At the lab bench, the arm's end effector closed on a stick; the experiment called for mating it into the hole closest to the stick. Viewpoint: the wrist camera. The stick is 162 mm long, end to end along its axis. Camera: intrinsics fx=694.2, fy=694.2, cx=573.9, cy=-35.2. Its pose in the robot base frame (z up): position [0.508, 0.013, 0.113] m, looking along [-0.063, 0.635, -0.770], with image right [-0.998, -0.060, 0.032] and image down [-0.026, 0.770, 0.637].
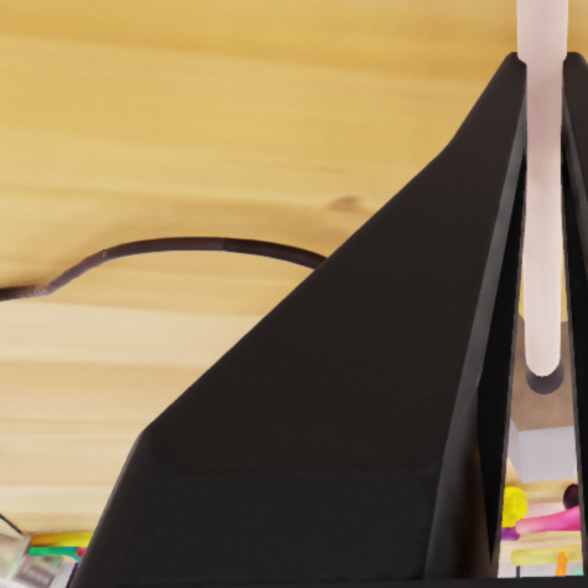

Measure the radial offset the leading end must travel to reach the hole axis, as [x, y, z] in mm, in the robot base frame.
[-0.5, 0.0, -2.4]
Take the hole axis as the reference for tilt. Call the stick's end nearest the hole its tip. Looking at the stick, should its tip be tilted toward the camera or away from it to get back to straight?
away
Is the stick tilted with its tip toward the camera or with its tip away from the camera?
It's tilted 7° with its tip toward the camera.
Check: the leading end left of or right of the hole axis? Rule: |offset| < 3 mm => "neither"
neither
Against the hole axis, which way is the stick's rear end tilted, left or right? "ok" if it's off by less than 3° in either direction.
ok
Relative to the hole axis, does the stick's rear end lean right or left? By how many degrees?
1° right
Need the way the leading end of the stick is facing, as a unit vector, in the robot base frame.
[-0.03, 0.99, 0.11]
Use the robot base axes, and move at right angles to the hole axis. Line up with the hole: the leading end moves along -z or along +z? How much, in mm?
2.4 mm -z
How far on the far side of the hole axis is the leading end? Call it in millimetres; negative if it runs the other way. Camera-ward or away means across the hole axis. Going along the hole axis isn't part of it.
-2.4
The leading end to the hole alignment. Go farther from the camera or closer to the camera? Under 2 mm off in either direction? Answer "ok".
Farther
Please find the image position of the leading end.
[542, 365]
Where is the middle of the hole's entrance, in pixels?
[545, 373]
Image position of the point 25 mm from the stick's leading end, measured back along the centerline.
[543, 303]
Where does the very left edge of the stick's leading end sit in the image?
[528, 365]
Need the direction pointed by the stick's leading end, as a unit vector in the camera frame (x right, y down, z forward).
[-0.03, 0.84, 0.54]
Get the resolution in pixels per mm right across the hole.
4.1
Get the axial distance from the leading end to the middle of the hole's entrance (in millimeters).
11.5
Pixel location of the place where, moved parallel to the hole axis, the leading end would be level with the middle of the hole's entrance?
[543, 384]
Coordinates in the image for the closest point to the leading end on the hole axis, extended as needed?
[544, 353]
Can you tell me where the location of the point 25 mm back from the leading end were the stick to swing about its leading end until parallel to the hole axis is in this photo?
[541, 316]
